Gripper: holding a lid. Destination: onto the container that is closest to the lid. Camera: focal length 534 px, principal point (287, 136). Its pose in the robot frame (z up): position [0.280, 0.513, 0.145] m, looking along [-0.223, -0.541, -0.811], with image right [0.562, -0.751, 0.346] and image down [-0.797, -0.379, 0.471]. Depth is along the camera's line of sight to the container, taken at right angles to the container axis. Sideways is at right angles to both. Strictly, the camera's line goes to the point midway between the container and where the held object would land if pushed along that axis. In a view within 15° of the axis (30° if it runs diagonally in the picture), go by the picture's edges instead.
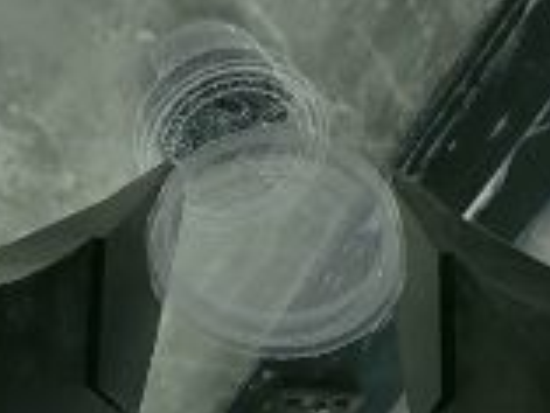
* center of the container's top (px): (240, 152)
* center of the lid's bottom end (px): (276, 234)
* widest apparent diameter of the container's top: 161 px
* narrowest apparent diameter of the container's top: 132 px
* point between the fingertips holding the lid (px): (281, 161)
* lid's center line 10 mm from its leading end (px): (274, 262)
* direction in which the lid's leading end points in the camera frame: [0.05, -0.47, 0.88]
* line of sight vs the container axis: 34°
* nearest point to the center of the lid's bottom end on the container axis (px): (285, 232)
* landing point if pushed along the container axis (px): (233, 153)

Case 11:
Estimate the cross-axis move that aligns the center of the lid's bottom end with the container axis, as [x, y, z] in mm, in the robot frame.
[1.2, -1.7, 0.0]

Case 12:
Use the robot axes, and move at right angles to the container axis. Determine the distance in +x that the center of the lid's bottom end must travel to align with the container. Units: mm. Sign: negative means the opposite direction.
1.2

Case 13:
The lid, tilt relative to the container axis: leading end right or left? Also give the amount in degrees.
right, 20°

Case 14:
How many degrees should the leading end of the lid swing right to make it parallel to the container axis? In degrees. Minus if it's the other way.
-20

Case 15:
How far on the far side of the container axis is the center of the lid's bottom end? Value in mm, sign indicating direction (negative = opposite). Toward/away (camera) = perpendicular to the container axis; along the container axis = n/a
-0.8

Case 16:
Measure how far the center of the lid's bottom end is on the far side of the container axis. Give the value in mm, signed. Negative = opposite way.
-0.8

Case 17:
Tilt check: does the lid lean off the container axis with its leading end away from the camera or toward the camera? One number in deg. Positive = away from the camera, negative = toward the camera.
11

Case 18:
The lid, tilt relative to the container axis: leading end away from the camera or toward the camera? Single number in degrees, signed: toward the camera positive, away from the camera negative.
-11

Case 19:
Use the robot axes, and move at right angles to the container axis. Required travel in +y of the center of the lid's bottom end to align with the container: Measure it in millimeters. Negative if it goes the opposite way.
-1.7

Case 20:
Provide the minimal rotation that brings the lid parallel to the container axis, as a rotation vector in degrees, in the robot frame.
[20, 12, 0]

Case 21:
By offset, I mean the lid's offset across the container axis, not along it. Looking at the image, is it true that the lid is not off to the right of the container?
Yes

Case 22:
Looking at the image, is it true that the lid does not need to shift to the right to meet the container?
No

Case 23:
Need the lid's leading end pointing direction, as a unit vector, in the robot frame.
[0.20, -0.33, -0.92]
